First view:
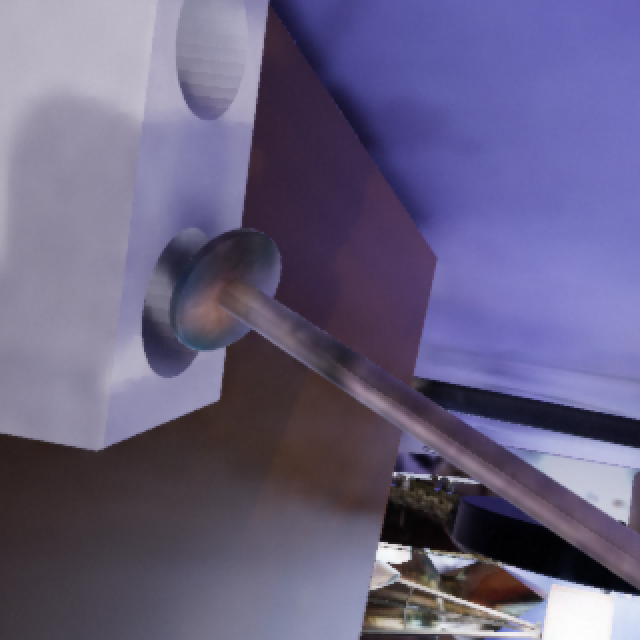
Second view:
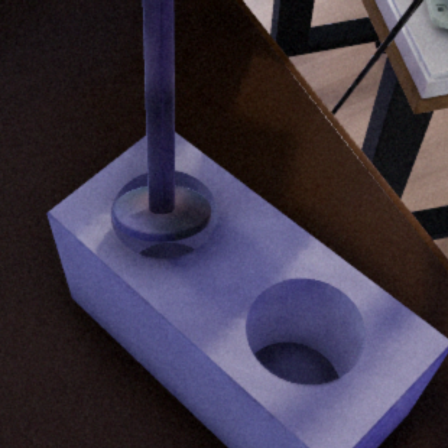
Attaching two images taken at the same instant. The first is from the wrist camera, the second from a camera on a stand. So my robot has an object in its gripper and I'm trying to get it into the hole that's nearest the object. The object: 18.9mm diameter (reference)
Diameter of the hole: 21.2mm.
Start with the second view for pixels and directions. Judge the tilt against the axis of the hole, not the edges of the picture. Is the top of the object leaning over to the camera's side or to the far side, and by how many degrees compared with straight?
To the far side, 25 degrees.
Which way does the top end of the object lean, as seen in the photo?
Right
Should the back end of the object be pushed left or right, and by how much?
Left, 3°
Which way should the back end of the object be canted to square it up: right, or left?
It should be canted left.
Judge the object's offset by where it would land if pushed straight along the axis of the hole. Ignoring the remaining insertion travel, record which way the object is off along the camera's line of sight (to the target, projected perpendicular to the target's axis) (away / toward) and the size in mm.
Toward, 4 mm
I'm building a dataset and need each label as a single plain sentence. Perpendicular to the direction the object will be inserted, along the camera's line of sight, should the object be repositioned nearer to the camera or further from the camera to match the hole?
It should be repositioned further from the camera.
